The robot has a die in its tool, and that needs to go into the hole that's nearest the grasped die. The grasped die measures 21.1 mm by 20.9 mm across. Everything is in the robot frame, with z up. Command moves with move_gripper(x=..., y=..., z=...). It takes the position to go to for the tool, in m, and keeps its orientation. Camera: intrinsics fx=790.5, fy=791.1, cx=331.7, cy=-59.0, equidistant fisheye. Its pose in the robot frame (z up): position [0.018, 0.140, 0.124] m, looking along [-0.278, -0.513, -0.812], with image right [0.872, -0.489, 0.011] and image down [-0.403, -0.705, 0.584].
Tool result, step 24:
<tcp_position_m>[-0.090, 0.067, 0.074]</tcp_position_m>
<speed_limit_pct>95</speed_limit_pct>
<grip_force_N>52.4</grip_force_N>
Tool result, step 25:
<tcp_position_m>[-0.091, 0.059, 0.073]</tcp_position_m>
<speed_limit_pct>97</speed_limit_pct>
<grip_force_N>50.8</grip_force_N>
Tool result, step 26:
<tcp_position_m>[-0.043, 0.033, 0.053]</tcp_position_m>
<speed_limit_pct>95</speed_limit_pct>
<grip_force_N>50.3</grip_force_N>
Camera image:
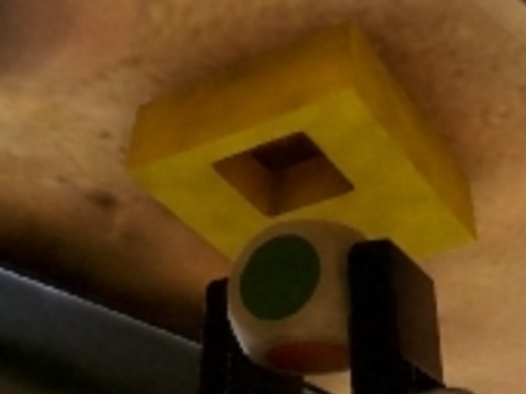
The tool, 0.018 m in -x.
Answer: move_gripper(x=-0.061, y=0.033, z=0.053)

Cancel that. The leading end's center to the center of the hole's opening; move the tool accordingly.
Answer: move_gripper(x=-0.053, y=0.027, z=0.030)
